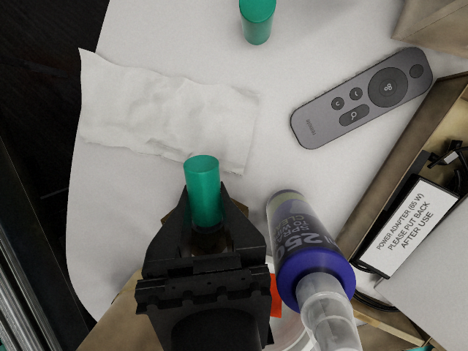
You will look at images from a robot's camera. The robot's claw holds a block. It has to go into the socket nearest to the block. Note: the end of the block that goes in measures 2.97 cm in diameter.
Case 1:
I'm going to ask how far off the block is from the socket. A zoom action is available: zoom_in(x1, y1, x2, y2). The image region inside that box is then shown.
zoom_in(150, 160, 270, 280)
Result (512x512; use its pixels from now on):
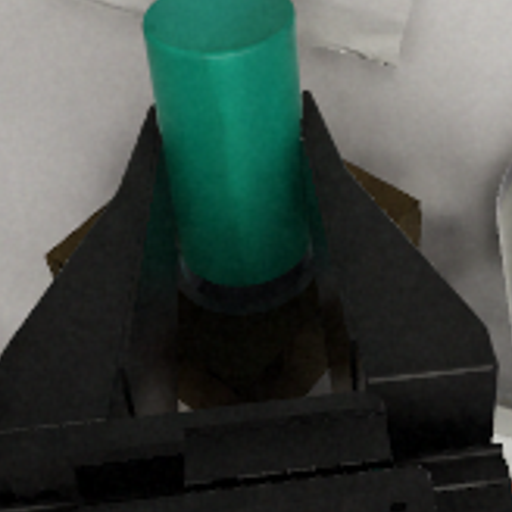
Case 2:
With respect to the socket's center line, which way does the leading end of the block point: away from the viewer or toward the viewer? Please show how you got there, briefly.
If it were straight, the block would be seen about 39° from end-on
It's seen about 47° from end-on
Its back end leans 47 - 39 = 8° away from the viewer, so its leading end points toward the viewer
Answer: toward
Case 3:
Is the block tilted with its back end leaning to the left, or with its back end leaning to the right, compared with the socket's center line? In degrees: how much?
1° right
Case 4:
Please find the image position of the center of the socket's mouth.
(246, 248)
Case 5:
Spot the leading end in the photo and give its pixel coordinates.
(245, 240)
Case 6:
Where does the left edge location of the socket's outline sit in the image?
(179, 260)
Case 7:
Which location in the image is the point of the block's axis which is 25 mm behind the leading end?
(234, 153)
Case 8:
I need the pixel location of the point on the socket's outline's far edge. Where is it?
(238, 198)
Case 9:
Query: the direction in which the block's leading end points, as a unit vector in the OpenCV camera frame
[0.03, 0.83, 0.56]
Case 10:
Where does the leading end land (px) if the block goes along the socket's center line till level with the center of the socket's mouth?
(247, 250)
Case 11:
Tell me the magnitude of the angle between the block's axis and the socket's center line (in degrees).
8
